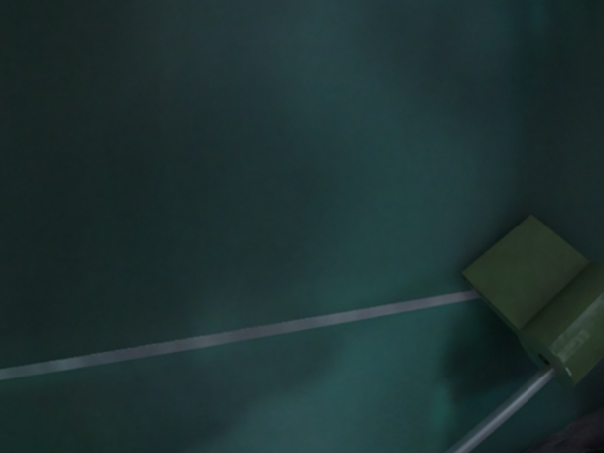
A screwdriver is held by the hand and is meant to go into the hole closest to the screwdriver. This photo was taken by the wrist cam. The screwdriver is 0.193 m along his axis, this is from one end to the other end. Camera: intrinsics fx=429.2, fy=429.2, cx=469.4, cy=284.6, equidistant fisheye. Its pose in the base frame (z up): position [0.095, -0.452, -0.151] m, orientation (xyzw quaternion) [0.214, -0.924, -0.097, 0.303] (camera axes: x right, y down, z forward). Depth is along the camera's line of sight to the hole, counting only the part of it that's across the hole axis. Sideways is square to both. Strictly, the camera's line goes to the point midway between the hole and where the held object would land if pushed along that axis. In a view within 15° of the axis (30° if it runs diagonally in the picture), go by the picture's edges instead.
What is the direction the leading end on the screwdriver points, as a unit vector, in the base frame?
[-0.60, -0.80, -0.10]
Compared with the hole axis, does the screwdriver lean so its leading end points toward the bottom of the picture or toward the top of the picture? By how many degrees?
Down, 1°
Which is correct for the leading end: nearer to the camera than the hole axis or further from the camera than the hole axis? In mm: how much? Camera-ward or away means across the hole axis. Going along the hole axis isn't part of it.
Nearer, 1.6 mm
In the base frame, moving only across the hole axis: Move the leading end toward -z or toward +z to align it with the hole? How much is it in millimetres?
-z, 4.5 mm
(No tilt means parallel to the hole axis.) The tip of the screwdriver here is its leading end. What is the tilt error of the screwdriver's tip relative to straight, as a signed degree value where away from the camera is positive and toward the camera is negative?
+11°
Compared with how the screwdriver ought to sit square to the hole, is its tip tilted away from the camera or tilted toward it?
Away from the camera
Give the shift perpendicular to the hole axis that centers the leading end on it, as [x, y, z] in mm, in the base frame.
[1.5, -0.8, -4.5]
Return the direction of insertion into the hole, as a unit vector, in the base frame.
[-0.46, -0.89, 0.00]
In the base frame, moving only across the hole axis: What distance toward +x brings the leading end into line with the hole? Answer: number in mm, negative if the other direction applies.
+1.5
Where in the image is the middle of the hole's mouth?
(544, 359)
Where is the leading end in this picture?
(551, 369)
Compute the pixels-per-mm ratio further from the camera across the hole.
0.6
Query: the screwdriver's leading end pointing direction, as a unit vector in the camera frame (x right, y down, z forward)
[0.74, -0.54, 0.40]
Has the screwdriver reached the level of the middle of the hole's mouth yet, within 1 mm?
Yes
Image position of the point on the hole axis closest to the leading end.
(542, 361)
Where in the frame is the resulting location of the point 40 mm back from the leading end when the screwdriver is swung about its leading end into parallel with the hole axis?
(474, 441)
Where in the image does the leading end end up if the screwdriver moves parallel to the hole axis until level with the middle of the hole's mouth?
(553, 367)
